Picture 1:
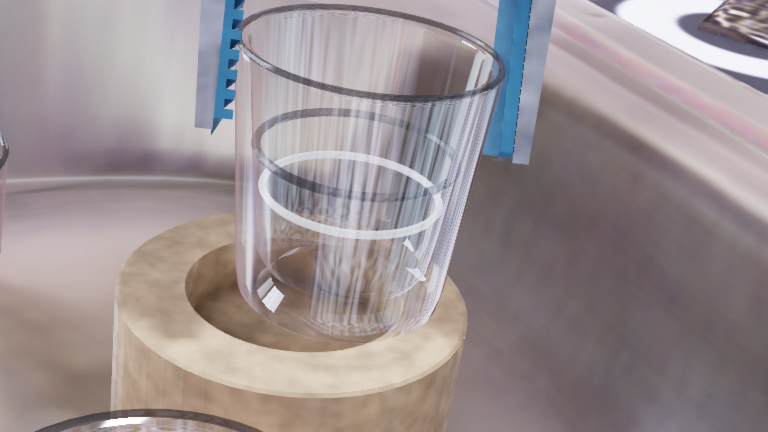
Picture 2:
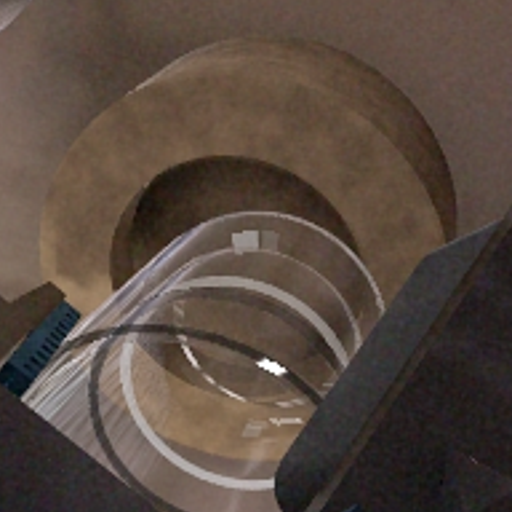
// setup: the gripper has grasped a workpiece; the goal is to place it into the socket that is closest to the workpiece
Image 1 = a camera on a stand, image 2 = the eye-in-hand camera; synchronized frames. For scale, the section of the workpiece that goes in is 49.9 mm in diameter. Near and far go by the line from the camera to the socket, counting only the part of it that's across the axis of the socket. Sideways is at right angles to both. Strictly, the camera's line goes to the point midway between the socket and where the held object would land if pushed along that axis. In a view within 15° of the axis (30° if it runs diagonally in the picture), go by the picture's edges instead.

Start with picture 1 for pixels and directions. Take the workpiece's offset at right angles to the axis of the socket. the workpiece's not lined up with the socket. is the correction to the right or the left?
to the left
